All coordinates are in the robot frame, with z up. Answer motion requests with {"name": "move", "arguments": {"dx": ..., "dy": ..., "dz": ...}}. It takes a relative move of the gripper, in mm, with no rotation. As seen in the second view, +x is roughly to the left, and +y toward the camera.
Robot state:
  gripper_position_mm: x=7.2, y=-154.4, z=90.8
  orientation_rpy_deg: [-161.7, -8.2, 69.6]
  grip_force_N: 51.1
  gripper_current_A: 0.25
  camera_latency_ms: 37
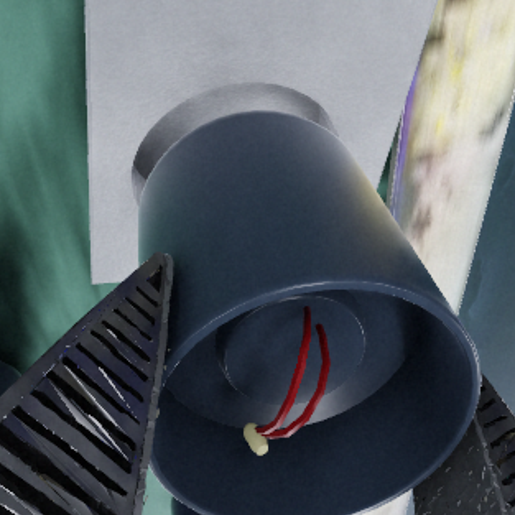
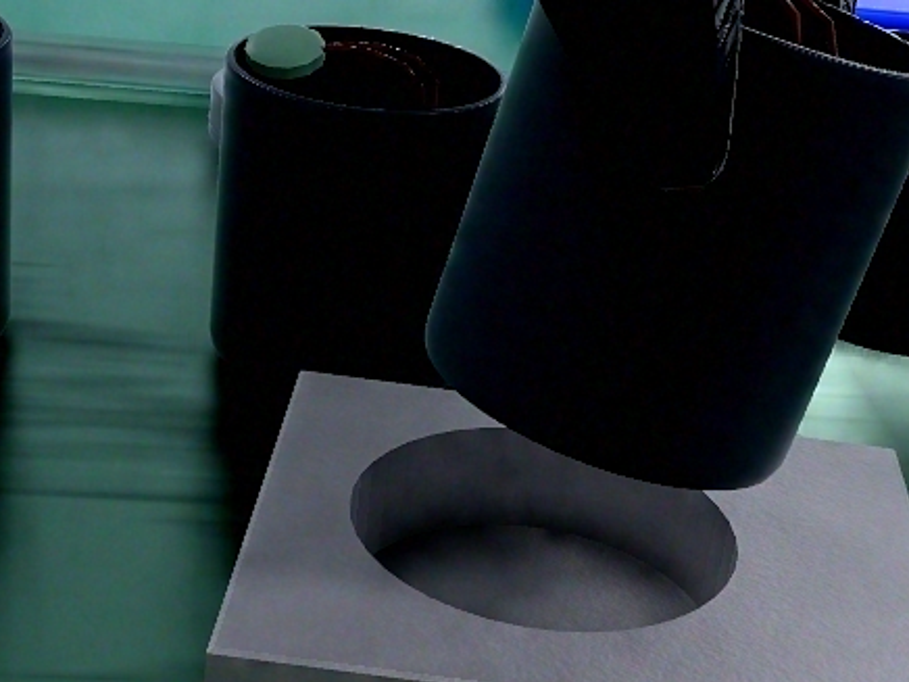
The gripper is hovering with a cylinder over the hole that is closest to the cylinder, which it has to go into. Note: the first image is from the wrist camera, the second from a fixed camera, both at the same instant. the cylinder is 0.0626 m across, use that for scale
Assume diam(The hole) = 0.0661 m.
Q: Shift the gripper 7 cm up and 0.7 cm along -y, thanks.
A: {"name": "move", "arguments": {"dx": 0.0, "dy": -7.0, "dz": 70.0}}
